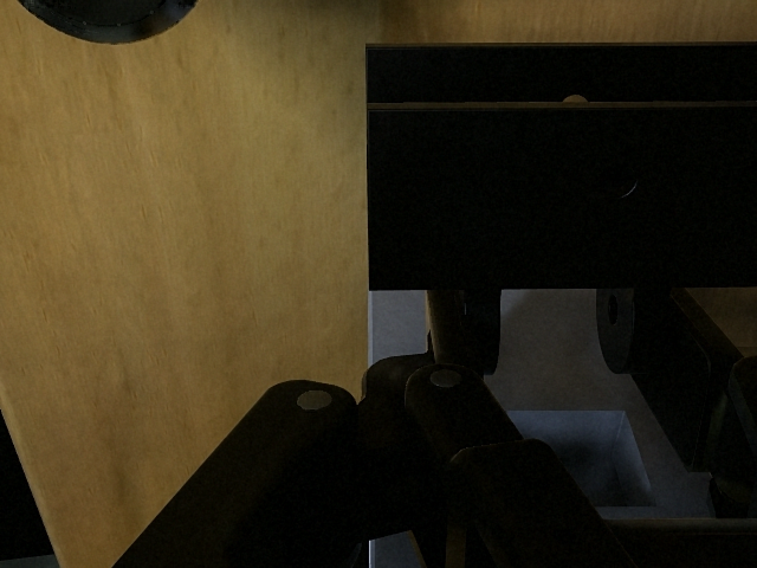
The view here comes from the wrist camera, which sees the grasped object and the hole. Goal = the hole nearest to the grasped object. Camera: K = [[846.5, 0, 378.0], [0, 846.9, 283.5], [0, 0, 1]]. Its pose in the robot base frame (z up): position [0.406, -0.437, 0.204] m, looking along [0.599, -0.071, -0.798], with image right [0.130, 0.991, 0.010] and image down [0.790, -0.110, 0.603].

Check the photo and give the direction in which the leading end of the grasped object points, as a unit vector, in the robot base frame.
[0.99, -0.13, 0.09]

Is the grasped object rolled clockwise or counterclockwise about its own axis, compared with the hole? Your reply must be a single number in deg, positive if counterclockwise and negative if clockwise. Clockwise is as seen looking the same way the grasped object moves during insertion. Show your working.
Across its leading end, its midline runs from (453, 362) to (636, 360)
Matched to the hole, that would run from (453, 362) to (637, 361)
So it's rolled about 0°
So: 0

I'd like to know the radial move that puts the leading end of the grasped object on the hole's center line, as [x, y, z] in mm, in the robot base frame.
[0.3, 1.8, 8.3]

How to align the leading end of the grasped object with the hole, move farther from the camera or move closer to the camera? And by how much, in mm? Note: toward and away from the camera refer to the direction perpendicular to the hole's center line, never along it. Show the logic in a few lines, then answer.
Leading end at (545, 361), hole at (549, 455)
Gap along the axis ≈ 17.9 mm
Pushed straight in, it lands at (533, 425)
Its miss has a component of 26.4 px farther from the camera
Scale that way ≈ 3.56 px/mm
Offset = 26.4 / 3.56 = 7.4 mm
So: 7.4 mm closer

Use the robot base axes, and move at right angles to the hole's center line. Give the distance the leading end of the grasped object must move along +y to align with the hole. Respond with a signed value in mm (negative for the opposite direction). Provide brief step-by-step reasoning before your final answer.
Move right ≈ 4.2 mm, along [0.14, 0.94, 0.30]
Move farther from the camera ≈ -7.4 mm, along [0.04, 0.29, -0.96]
y: 4.2 × 0.94 + -7.4 × 0.29 = 1.8 mm
So: 1.8

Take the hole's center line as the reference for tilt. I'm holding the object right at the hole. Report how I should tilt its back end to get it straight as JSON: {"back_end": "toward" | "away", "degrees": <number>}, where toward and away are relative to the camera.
{"back_end": "toward", "degrees": 5}

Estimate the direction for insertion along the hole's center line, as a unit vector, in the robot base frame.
[0.99, -0.15, 0.00]

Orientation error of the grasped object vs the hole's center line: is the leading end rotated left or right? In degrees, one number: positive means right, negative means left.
2

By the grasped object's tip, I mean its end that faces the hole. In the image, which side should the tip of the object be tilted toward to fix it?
Left

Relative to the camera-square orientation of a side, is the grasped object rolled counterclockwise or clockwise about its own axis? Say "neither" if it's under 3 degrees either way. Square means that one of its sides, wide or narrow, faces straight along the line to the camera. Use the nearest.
Counterclockwise

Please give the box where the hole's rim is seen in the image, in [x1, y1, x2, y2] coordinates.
[452, 410, 657, 507]

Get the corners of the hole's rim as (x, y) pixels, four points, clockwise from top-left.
(452, 410), (625, 410), (657, 507), (463, 506)

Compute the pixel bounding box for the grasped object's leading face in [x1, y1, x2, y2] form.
[450, 343, 645, 381]

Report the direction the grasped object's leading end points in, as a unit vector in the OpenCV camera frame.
[0.00, 0.85, 0.52]

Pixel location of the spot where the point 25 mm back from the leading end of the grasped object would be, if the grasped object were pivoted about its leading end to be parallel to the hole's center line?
(564, 257)

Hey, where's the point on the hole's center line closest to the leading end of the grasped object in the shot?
(562, 391)

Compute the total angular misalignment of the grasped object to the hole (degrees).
6
